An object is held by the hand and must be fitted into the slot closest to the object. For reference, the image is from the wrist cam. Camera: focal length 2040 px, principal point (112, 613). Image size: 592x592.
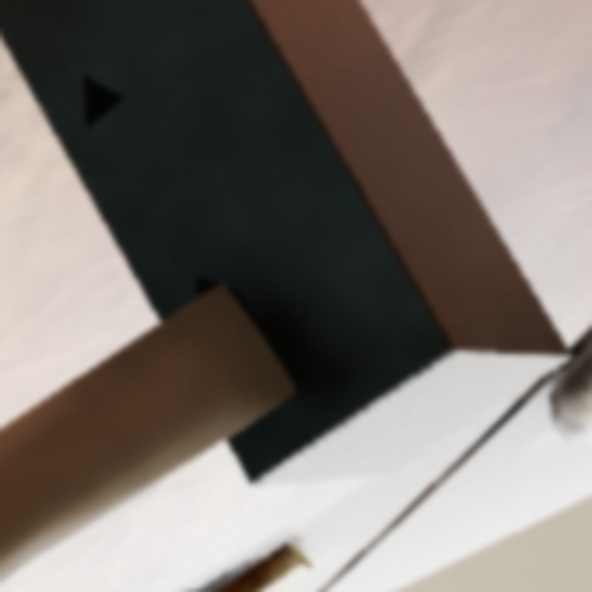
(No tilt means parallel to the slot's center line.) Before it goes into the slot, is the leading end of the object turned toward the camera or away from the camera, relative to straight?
away

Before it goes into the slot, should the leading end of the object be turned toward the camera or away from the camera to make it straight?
toward

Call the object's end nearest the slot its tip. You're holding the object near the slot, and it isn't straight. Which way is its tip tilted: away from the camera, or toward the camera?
away

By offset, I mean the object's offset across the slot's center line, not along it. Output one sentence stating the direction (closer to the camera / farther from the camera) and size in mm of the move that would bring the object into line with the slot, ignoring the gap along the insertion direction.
Move it 4.2 mm farther from the camera.

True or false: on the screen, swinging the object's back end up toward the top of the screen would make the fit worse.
False

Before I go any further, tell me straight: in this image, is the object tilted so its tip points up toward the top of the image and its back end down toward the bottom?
Yes

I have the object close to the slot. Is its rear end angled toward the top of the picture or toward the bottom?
Bottom
